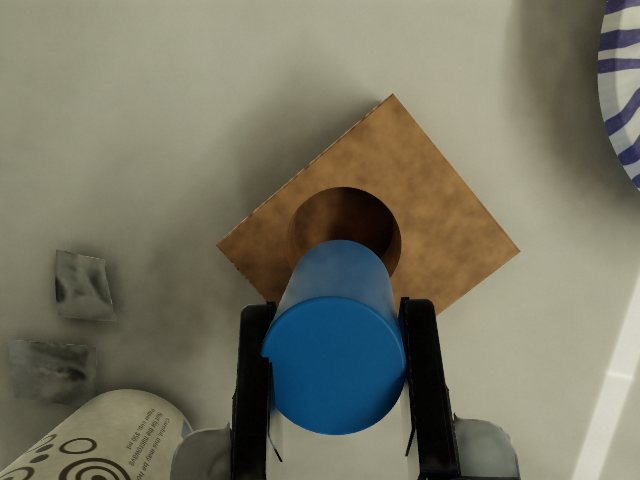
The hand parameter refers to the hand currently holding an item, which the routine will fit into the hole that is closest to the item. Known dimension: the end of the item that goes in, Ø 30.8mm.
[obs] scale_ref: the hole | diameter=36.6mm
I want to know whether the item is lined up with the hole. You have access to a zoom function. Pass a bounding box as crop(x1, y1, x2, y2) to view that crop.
crop(150, 130, 470, 450)
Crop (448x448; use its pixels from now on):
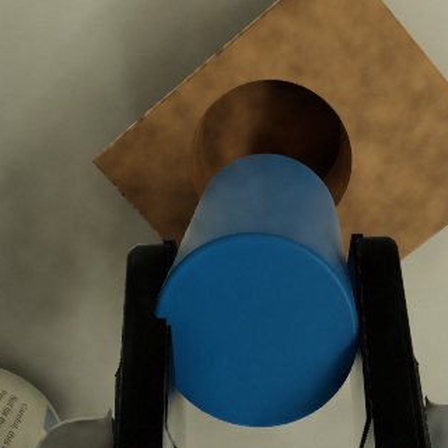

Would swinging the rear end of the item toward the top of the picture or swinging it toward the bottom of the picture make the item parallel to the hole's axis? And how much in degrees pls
Down, 1 degree

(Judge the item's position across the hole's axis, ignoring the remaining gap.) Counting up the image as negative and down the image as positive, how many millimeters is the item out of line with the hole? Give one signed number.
+12 mm

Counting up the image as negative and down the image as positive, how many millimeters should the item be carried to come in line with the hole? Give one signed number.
-12 mm
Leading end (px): (267, 221)
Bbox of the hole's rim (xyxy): [189, 79, 352, 239]
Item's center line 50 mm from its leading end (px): (263, 305)
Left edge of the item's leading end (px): (196, 220)
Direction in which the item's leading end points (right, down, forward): [0.05, -0.18, 0.98]
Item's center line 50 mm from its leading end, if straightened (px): (262, 307)
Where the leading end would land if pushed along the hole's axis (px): (267, 210)
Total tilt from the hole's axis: 1 degree
